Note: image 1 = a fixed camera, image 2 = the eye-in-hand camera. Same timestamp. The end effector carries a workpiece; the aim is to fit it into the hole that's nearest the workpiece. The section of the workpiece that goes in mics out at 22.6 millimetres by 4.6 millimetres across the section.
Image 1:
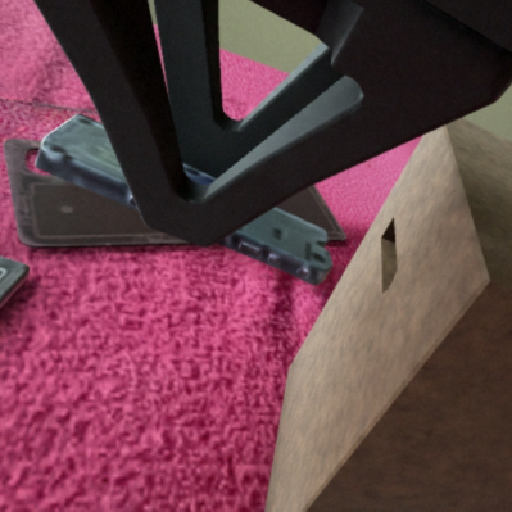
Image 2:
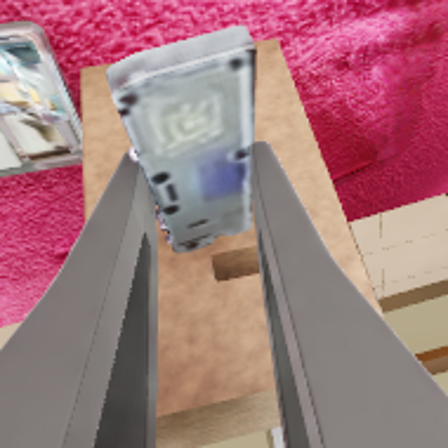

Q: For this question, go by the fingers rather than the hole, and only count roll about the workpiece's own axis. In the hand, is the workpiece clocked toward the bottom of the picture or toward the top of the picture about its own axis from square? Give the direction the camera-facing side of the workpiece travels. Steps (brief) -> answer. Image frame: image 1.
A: Across its leading end, its midline runs from [324, 265] to [333, 252]
Square in the fingers, that would run from [324, 264] to [333, 254]
So it's rolled about 15° toward the top of the picture
Answer: up
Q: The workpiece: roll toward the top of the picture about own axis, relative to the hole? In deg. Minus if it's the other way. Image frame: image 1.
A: 8
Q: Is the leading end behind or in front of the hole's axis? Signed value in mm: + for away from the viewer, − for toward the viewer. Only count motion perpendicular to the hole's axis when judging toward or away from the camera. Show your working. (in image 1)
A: Image 1: leading end at [328, 259], hole at [388, 254]
Image 2: leading end at [212, 236], hole at [254, 259]
Let g be the gap along the axis, d the offset away from image 1's camera, and s the offset downward in image 1
s ≈ 6.9 mm
In image 1 it looks 13.9 mm out along the axis: 0.96 g + 0.29 d - 0.01 s = 13.9
In image 2 it looks -10.9 mm across the axis (right is positive): 0.67 d - 0.74 s = -10.9
Solving: g = 17.2 mm, d = -8.6 mm
Answer: -8.6
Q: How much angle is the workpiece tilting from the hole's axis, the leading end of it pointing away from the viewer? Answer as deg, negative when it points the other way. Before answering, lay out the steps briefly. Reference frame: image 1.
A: Leading end at [328, 259]
50 mm back along its center line: [130, 170]
If it were straight, that would be at [126, 186]
The difference has a component of 3.6 px toward the viewer
At about 0.98 px/mm, that's 3.6 / 0.98 = 3.7 mm
Its back end leans asin(3.7 / 50) = 4° that way, so its leading end points away from the viewer
Answer: 4
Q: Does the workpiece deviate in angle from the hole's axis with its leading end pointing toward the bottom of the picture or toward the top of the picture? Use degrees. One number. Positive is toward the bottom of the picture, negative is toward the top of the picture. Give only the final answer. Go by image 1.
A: 4
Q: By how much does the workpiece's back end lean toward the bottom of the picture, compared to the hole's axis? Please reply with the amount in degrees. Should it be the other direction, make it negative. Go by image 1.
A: -4
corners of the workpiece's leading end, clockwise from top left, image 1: [332, 234], [333, 272], [324, 286], [324, 247]
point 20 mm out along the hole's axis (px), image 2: [254, 224]
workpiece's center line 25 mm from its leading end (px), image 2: [203, 190]
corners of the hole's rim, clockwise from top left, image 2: [206, 255], [295, 237], [303, 264], [211, 283]
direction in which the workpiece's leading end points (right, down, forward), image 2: [0.00, 0.49, 0.87]
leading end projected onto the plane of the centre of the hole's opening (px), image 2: [216, 266]
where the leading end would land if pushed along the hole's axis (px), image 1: [388, 280]
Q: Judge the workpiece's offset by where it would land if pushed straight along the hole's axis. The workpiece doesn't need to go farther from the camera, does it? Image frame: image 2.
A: Yes, it does.
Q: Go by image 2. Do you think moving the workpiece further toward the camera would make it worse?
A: Yes
